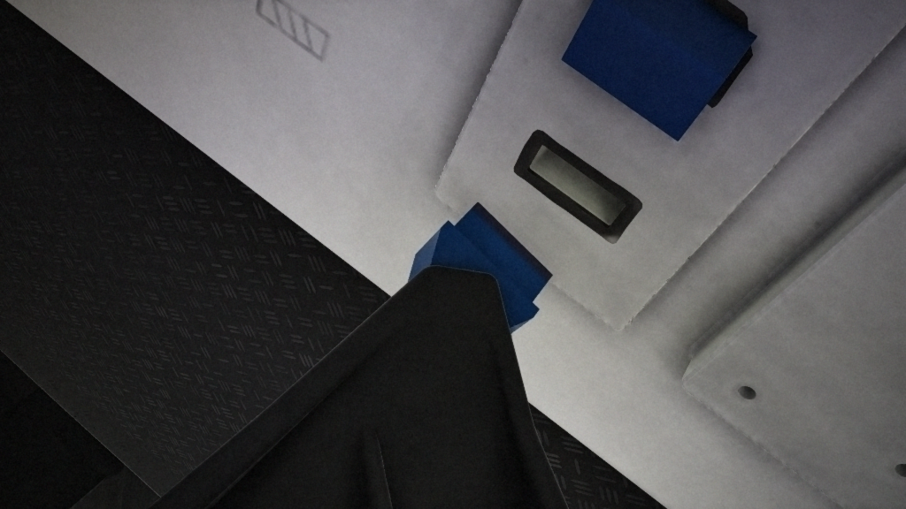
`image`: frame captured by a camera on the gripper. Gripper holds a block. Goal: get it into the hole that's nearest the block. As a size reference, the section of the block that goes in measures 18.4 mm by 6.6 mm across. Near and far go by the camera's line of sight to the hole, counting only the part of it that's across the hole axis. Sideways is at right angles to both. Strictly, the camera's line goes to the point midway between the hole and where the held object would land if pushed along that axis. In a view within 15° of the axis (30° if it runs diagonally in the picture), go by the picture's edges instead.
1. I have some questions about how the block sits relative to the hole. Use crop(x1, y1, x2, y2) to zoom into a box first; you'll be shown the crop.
crop(380, 50, 660, 330)
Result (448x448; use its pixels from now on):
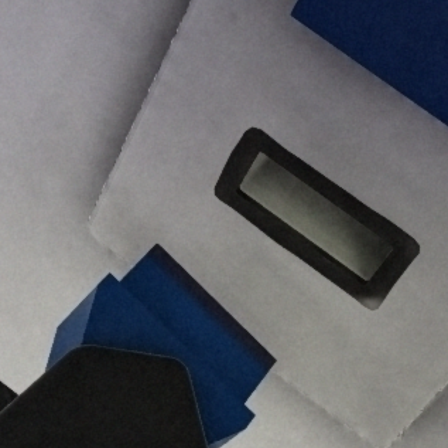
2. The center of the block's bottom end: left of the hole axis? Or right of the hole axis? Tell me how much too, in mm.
left, 2.4 mm
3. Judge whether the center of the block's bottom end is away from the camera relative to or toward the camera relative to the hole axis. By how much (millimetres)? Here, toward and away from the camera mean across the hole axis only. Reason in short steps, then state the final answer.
Leading end at (201, 315), hole at (312, 218)
Gap along the axis ≈ 19.6 mm
Pushed straight in, it lands at (278, 227)
Its miss has a component of 28.6 px away from the camera
Scale that way ≈ 6.46 px/mm
Offset = 28.6 / 6.46 = 4.4 mm
Answer: away, 4.4 mm
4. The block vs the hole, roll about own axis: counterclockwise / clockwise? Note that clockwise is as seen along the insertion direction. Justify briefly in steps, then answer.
Across its leading end, its midline runs from (142, 257) to (260, 373)
Matched to the hole, that would run from (135, 266) to (268, 364)
So it's rolled about 12° clockwise
Answer: clockwise
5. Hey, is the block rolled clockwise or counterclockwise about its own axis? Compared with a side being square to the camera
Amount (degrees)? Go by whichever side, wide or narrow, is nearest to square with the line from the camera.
clockwise, 5 degrees
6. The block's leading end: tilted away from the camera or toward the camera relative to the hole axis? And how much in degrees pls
away, 1 degree
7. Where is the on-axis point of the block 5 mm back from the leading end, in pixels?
(180, 340)
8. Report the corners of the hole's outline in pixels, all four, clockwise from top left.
(258, 149), (395, 247), (364, 287), (233, 192)
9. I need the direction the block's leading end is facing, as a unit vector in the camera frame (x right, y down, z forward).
[0.51, -0.55, 0.67]
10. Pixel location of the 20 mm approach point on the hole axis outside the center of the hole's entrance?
(235, 310)
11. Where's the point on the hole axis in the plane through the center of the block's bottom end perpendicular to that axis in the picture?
(236, 308)
